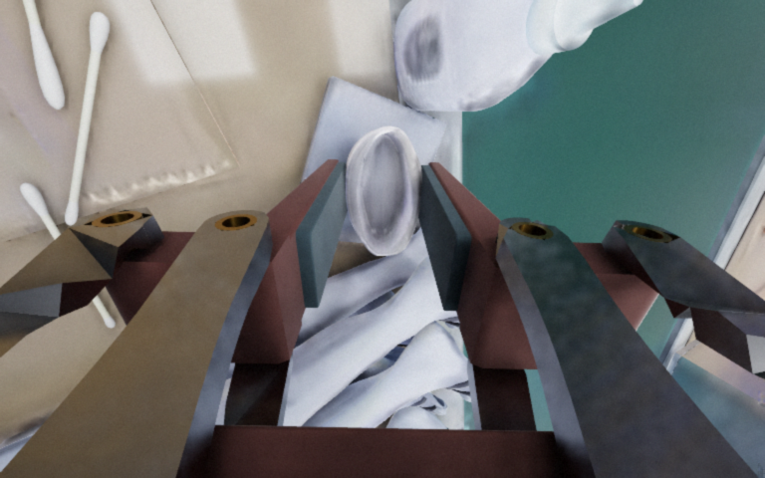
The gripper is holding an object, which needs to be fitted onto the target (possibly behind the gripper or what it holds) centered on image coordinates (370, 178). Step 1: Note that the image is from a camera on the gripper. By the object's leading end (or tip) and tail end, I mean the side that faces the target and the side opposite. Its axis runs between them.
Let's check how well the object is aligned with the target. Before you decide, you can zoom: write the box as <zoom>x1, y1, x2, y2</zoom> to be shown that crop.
<zoom>170, 0, 510, 340</zoom>
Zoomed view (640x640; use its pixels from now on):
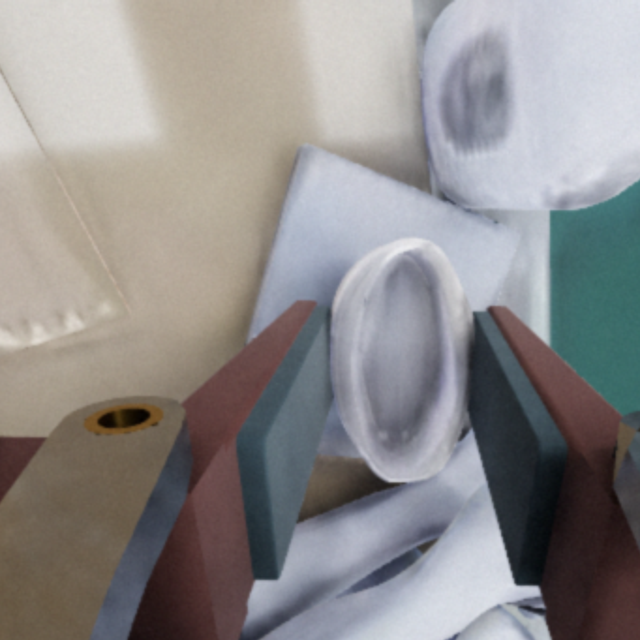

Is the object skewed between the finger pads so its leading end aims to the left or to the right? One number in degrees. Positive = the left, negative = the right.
10

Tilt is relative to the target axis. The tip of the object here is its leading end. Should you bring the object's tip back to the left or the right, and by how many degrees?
The left, 12°

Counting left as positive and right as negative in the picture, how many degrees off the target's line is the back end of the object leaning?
12°

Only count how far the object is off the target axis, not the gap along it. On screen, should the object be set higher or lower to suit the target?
lower

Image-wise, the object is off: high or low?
High

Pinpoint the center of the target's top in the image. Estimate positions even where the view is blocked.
[377, 336]

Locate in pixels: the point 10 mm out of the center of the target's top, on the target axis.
[391, 345]

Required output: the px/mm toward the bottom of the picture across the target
3.8

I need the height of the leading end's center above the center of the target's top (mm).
20.9 mm

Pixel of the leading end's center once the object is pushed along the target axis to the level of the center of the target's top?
[362, 331]
